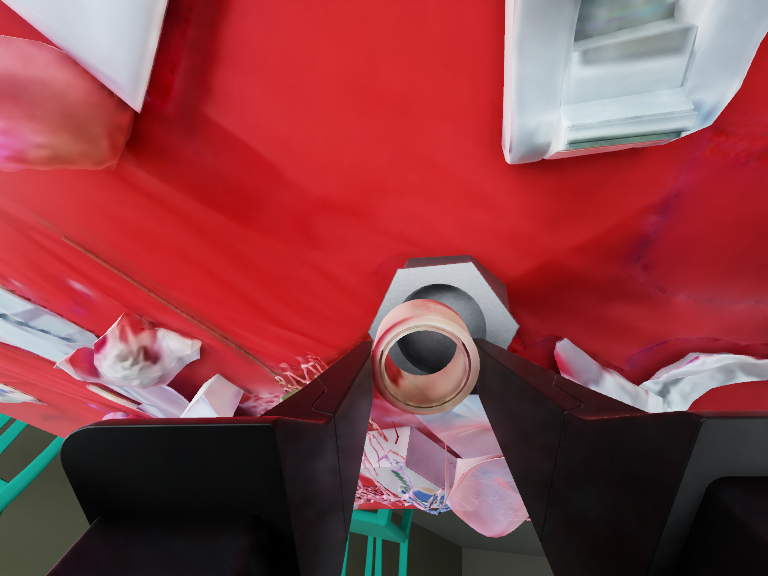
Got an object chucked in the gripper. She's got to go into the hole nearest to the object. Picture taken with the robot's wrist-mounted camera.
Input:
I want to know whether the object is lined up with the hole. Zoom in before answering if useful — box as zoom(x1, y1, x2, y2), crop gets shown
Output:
zoom(320, 230, 510, 420)
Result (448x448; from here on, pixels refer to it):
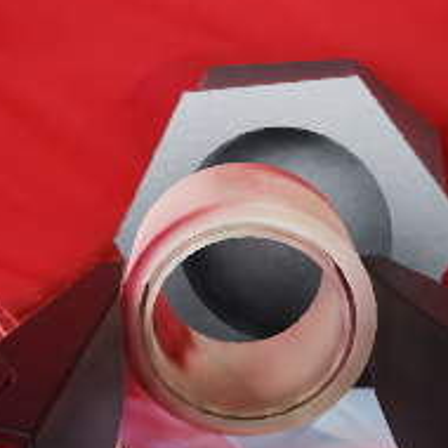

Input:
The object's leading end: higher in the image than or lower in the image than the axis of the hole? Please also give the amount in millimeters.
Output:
lower, 4.7 mm

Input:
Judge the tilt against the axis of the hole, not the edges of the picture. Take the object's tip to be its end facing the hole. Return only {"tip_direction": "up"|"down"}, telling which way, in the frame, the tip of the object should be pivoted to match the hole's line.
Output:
{"tip_direction": "down"}

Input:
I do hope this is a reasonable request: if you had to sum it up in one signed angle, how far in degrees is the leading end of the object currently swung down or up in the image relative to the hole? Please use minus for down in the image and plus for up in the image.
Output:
+16°

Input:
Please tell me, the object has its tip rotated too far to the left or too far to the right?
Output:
Too far to the left.

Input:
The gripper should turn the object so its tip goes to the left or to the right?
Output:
So the tip goes to the right.
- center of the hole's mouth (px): (280, 234)
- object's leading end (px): (240, 267)
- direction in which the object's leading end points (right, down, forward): [0.07, -0.27, 0.96]
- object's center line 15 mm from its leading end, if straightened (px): (228, 286)
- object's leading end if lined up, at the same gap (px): (277, 240)
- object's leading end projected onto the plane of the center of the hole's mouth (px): (245, 259)
